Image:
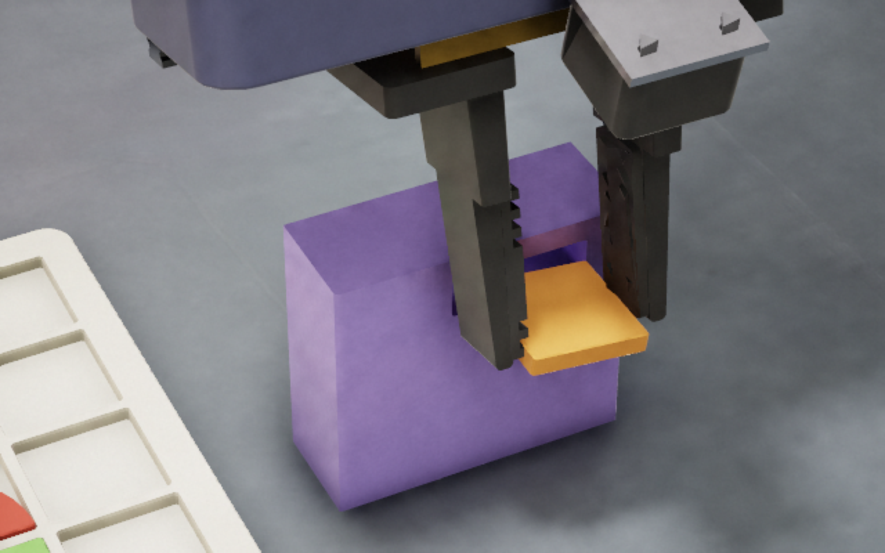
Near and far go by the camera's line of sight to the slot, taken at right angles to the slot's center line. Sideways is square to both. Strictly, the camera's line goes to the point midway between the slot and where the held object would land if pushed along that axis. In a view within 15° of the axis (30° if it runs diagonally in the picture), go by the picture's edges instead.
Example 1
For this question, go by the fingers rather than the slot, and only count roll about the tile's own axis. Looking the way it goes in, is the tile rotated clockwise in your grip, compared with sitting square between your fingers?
Yes

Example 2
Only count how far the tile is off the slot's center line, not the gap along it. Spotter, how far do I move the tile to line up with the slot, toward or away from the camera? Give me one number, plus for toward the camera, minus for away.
-1.3 mm

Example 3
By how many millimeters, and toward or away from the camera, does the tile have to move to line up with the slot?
1.3 mm away from the camera.

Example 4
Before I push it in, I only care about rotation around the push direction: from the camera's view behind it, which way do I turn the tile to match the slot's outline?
Counterclockwise

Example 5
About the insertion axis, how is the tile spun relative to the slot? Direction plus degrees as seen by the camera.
CW 7°

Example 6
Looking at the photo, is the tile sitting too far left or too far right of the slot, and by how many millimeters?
Too far right, 1.2 mm

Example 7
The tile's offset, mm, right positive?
1.2 mm
